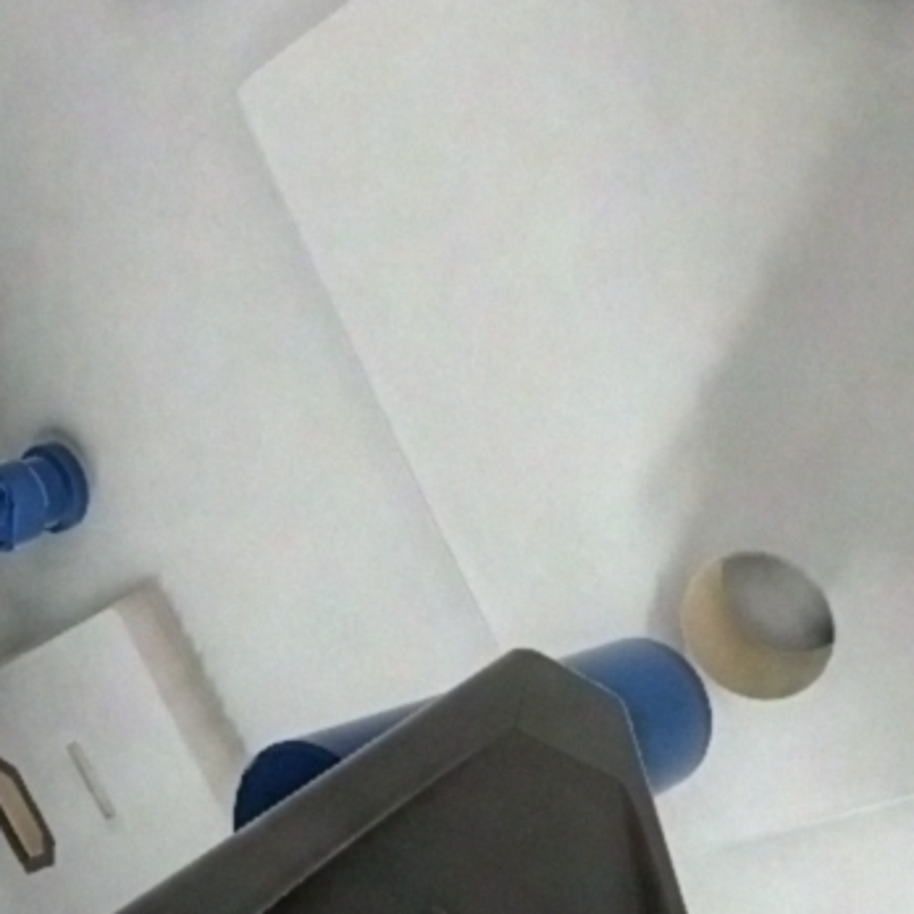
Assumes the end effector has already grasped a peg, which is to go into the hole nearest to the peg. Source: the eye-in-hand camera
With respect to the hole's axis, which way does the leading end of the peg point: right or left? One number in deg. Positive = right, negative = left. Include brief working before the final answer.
Leading end at (643, 714)
10 mm back along its center line: (593, 735)
If it were straight, that would be at (604, 758)
The difference has a component of 12.3 px left
At about 9.88 px/mm, that's 12.3 / 9.88 = 1.2 mm
Its tail end leans asin(1.2 / 10) = 7° that way, so its leading end points right
Final answer: +7
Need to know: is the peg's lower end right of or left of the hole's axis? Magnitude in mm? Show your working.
Leading end at (643, 714), hole at (756, 627)
Gap along the axis ≈ 12.2 mm
Pushed straight in, it lands at (683, 667)
Its miss has a component of 72.3 px left
Scale that way ≈ 8.9 px/mm
Offset = 72.3 / 8.9 = 8.1 mm
Final answer: left, 8.1 mm
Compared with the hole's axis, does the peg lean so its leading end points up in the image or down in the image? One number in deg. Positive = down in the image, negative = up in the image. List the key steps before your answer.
Leading end at (643, 714)
10 mm back along its center line: (593, 735)
If it were straight, that would be at (604, 758)
The difference has a component of 19.2 px up in the image
At about 9.29 px/mm, that's 19.2 / 9.29 = 2.1 mm
Its tail end leans asin(2.1 / 10) = 12° that way, so its leading end points down in the image
Final answer: +12
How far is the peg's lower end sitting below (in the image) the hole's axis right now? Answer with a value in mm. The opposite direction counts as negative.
+6.0
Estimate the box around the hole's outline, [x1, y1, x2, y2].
[682, 552, 833, 700]
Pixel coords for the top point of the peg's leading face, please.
(651, 637)
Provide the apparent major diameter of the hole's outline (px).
158 px
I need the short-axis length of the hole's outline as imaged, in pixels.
140 px
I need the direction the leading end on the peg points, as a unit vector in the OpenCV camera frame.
[0.47, -0.11, 0.88]
